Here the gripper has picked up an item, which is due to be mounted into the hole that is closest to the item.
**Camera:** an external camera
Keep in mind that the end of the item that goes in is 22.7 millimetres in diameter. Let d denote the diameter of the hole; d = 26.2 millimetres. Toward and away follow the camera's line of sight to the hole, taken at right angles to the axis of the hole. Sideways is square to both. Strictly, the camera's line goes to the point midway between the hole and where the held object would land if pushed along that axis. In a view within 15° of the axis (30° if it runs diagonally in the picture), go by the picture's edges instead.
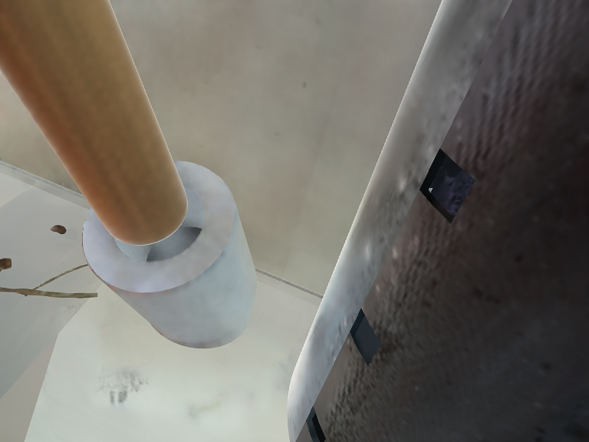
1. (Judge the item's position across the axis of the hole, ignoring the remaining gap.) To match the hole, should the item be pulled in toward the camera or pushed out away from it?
Pushed out
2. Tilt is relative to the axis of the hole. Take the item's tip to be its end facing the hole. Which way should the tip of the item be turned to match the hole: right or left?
Right
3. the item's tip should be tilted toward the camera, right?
no
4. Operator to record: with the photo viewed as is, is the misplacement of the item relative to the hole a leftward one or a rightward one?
Leftward
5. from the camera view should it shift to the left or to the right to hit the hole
to the right
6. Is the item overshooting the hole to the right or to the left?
left
